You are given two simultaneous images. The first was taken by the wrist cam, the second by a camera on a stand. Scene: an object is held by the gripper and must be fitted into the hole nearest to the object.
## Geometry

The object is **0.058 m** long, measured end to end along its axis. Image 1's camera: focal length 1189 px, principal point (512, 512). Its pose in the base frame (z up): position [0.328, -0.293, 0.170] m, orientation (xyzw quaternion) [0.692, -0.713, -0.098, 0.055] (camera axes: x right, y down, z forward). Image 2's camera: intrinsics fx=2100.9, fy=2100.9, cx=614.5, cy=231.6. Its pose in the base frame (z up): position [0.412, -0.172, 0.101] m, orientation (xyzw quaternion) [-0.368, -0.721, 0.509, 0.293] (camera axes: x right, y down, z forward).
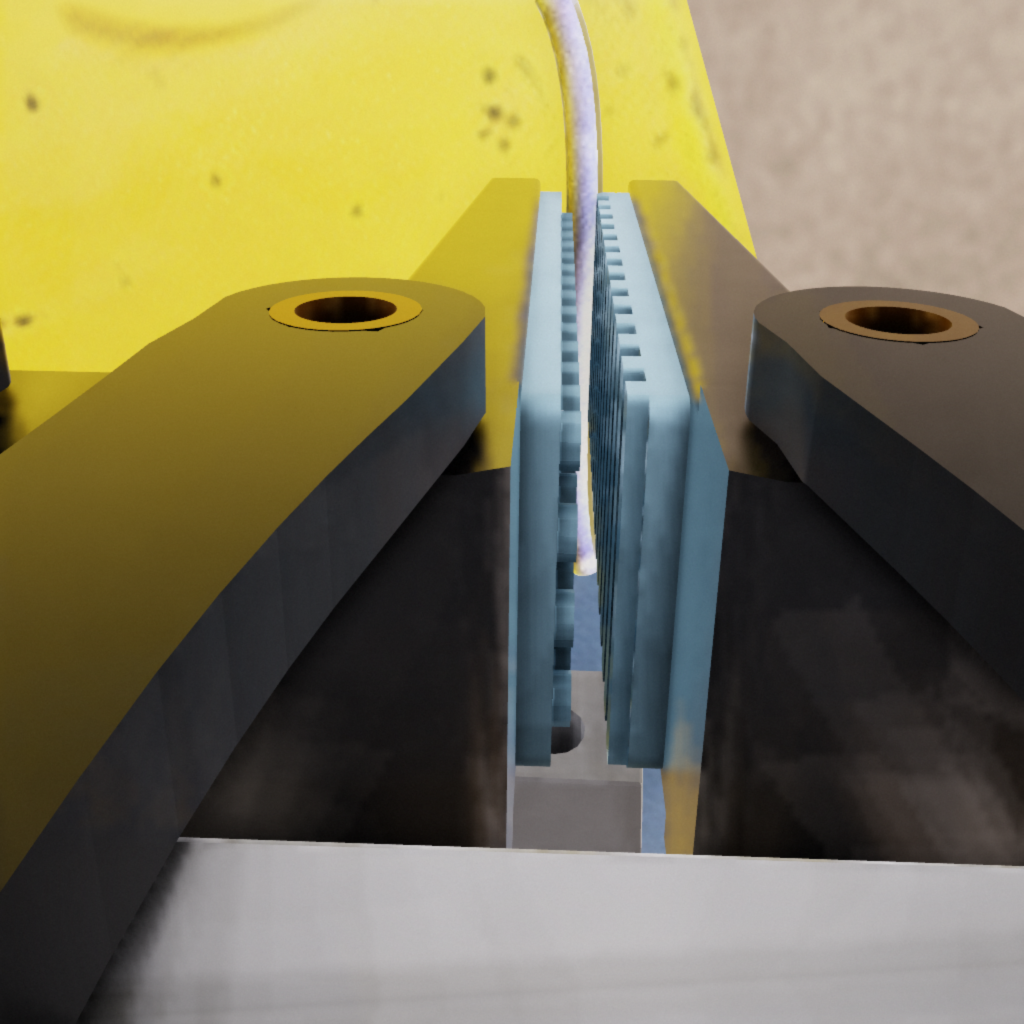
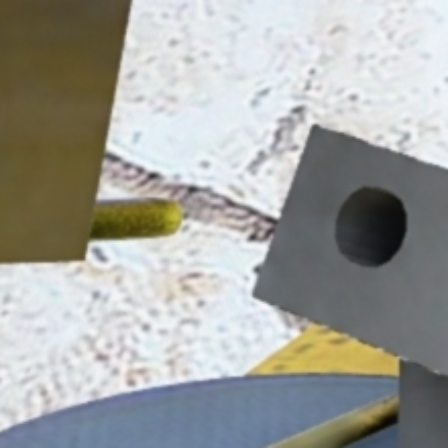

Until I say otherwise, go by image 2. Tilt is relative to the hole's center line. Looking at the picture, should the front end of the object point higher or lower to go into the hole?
lower
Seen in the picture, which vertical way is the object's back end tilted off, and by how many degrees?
Down, 12°
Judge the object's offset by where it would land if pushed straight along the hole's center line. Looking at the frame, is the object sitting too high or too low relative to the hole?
Too low
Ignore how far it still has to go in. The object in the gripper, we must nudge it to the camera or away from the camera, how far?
To the camera, 4.4 mm.
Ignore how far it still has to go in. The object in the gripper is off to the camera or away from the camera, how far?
Away from the camera, 4.4 mm.
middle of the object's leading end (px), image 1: (584, 571)
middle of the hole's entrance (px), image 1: (550, 729)
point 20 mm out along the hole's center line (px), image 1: (543, 598)
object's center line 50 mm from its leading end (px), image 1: (578, 77)
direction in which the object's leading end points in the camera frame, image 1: [0.04, 0.90, 0.42]
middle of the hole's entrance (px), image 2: (370, 226)
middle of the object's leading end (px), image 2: (171, 216)
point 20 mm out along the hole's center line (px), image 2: (226, 181)
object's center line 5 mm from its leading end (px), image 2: (127, 216)
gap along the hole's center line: 20.3 mm
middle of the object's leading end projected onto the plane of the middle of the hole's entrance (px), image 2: (321, 258)
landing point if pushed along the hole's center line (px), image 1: (588, 704)
